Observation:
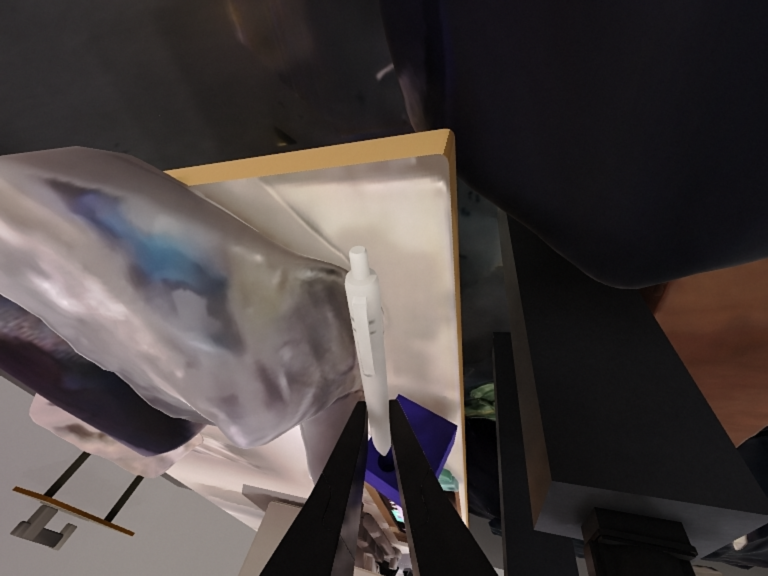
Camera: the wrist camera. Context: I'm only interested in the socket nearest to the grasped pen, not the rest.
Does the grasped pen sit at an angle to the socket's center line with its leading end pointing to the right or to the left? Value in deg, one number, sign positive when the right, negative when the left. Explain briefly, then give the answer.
Leading end at [384, 455]
50 mm back along its center line: [378, 413]
If it were straight, that would be at [378, 411]
The difference has a component of 0.3 px to the right
At about 2.15 px/mm, that's 0.3 / 2.15 = 0.1 mm
Its back end leans asin(0.1 / 50) = 0° that way
Answer: 0

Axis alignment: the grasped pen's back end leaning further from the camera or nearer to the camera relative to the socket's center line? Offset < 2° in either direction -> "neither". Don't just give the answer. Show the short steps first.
Leading end at [384, 455]
50 mm back along its center line: [378, 413]
If it were straight, that would be at [378, 411]
The difference has a component of 2.2 px nearer to the camera
At about 2.04 px/mm, that's 2.2 / 2.04 = 1.1 mm
Its back end leans asin(1.1 / 50) = 1° that way, so its leading end points further from the camera
Answer: neither

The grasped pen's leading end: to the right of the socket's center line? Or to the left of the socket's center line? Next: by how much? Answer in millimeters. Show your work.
Leading end at [384, 455], socket at [387, 461]
Gap along the axis ≈ 8.3 mm
Pushed straight in, it lands at [385, 461]
Its miss has a component of 2.6 px to the left
Scale that way ≈ 1.7 px/mm
Offset = 2.6 / 1.7 = 1.5 mm
Answer: 1.5 mm left
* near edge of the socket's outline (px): [389, 472]
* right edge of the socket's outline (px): [397, 459]
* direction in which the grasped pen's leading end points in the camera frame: [0.05, 0.75, 0.66]
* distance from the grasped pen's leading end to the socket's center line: 1.5 mm
